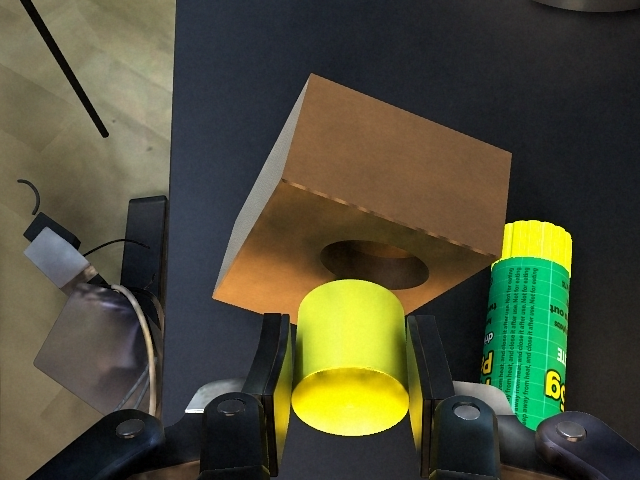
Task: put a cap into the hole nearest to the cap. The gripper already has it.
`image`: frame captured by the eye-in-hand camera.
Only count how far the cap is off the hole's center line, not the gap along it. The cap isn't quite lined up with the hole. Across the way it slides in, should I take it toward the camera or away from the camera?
away

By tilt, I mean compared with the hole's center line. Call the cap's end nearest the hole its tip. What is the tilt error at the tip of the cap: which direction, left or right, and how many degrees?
Left, 8.3°

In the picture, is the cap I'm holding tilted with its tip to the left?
Yes

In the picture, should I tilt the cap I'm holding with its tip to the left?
No

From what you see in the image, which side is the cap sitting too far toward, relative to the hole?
The left

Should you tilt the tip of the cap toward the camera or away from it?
toward
